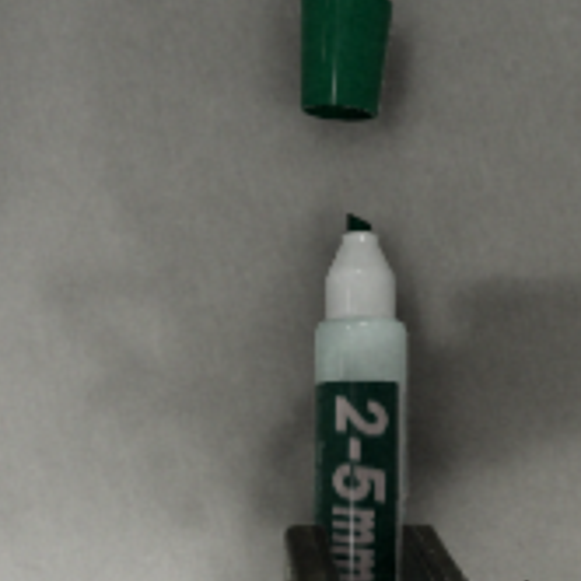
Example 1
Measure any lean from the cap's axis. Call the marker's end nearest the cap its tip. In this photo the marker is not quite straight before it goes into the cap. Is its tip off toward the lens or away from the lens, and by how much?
Away from the lens, 10°

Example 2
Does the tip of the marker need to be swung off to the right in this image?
Yes.

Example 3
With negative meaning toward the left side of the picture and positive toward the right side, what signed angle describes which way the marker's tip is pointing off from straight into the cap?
-6°

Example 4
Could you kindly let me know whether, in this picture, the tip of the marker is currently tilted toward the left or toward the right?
The tip is tilted toward the left.

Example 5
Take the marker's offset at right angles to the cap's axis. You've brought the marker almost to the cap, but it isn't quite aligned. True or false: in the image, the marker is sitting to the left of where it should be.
False

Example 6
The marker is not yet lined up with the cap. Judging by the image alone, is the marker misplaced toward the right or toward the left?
Toward the right

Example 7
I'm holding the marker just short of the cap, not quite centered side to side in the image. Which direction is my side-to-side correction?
Leftward.
